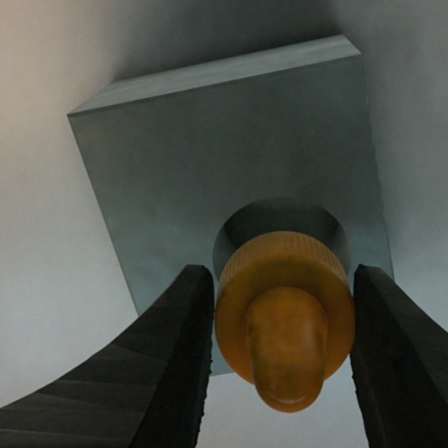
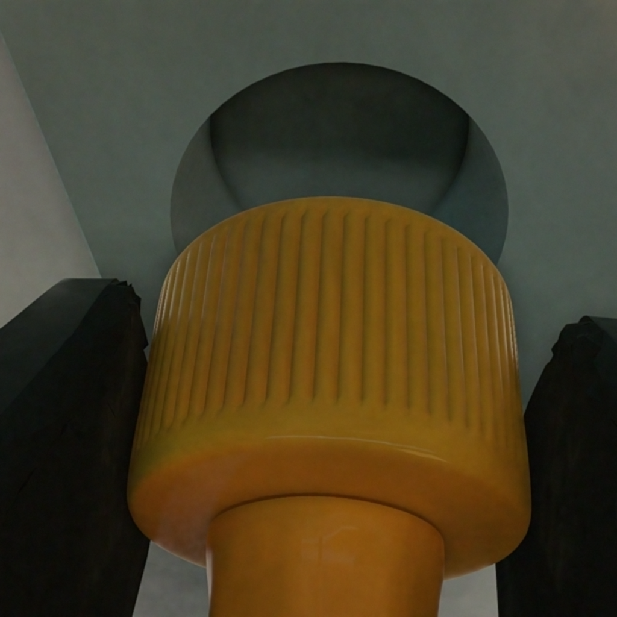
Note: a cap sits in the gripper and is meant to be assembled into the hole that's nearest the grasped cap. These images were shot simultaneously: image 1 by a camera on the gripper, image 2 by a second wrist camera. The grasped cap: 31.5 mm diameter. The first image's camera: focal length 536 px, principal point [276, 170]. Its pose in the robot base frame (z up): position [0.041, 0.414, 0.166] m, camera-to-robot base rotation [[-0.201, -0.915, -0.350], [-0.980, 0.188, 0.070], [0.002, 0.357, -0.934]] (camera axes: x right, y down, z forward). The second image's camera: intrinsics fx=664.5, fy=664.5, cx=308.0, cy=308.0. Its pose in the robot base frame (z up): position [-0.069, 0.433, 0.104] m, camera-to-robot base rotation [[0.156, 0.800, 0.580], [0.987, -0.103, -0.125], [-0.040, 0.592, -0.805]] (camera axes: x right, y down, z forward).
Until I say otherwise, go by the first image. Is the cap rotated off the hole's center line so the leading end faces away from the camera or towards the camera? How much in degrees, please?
15.2 degrees away
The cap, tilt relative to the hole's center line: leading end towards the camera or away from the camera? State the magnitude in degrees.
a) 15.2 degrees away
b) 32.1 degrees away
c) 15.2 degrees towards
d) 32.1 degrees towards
a
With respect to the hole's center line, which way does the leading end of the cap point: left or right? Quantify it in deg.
0.7 degrees left
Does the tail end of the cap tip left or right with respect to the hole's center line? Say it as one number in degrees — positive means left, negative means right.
-0.7
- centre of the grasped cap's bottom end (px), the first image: [283, 294]
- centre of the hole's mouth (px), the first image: [281, 259]
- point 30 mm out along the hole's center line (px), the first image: [283, 330]
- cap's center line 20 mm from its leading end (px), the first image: [285, 326]
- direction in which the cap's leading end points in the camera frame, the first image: [-0.01, -0.10, 1.00]
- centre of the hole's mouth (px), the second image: [337, 233]
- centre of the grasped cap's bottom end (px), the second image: [333, 321]
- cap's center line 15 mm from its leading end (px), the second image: [327, 473]
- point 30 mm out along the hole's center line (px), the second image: [335, 432]
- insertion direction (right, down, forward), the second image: [0.04, -0.59, 0.81]
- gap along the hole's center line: 16.2 mm
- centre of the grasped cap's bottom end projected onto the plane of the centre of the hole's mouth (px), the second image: [335, 233]
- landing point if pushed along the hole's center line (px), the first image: [282, 259]
